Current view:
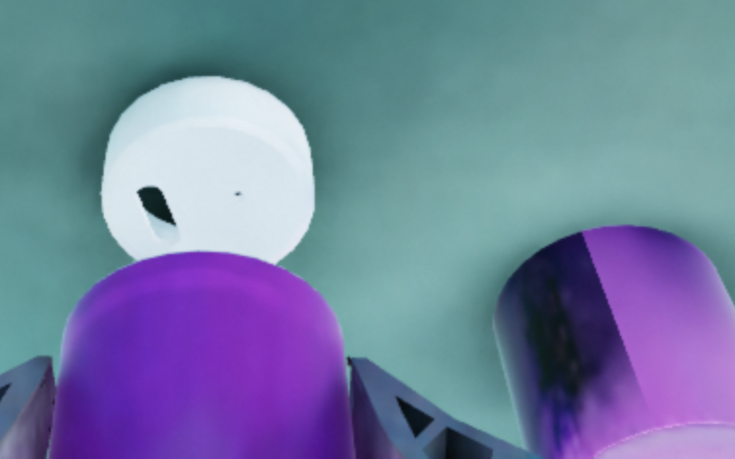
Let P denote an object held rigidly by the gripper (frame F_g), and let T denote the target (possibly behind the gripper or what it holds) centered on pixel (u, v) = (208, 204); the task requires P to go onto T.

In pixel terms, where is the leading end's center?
(202, 347)
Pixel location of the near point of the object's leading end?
(203, 248)
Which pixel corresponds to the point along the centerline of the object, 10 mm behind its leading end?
(202, 433)
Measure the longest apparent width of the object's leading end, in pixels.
279 px
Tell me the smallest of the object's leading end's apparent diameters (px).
184 px
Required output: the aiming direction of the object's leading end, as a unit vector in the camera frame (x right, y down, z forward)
[0.01, -0.61, 0.79]
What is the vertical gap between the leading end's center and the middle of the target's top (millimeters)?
17.1 mm
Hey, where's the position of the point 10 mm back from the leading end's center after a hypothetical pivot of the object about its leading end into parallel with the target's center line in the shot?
(201, 426)
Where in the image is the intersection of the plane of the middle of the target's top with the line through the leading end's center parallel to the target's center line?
(204, 234)
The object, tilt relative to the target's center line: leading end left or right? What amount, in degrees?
0°
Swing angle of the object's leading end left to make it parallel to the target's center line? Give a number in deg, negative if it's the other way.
0
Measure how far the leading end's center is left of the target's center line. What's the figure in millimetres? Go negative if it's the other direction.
+0.4
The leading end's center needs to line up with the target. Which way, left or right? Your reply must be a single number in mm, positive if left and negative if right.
-0.4
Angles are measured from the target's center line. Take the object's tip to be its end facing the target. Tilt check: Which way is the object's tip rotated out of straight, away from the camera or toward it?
The tip is rotated 5° toward the camera.
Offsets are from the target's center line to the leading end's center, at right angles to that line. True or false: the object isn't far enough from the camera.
False
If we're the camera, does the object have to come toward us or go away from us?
toward us
